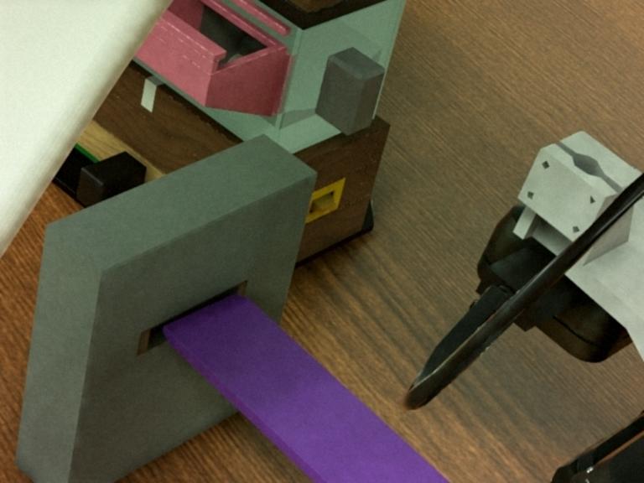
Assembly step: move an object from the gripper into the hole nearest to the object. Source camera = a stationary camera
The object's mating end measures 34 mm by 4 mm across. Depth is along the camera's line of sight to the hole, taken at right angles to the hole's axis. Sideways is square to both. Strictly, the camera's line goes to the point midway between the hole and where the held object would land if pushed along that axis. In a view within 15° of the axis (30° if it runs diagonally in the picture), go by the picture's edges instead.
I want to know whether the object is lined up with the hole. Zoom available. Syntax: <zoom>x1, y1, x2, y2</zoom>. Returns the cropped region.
<zoom>80, 113, 450, 483</zoom>
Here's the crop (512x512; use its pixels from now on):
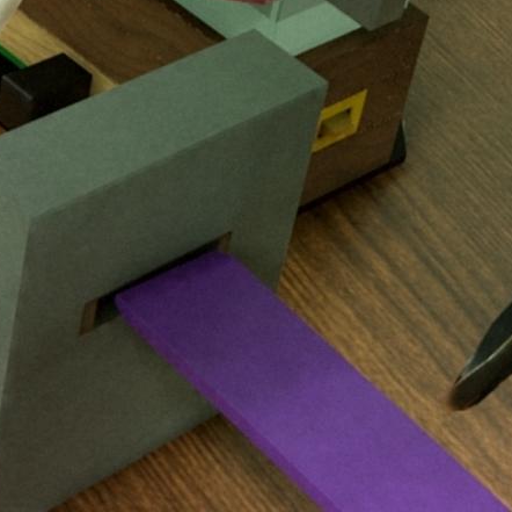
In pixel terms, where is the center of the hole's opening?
(157, 282)
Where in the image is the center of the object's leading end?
(165, 273)
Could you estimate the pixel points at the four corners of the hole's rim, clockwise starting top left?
(97, 299), (220, 238), (214, 265), (92, 327)
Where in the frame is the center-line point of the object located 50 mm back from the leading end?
(318, 417)
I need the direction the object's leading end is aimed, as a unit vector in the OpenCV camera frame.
[-0.69, -0.60, 0.40]
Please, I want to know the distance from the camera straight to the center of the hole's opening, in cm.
52.5 cm
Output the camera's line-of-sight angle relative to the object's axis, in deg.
65°
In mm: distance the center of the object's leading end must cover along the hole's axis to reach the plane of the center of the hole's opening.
1.7 mm
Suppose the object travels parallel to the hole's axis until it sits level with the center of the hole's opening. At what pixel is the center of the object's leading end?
(160, 269)
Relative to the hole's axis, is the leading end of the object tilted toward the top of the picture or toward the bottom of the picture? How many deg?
Up, 3°
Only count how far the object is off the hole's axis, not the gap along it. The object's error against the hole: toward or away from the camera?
Toward
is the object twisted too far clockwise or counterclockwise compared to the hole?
clockwise
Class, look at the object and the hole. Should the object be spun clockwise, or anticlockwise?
anticlockwise
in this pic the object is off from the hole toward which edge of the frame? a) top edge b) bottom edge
a
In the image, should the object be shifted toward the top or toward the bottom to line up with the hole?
Toward the bottom
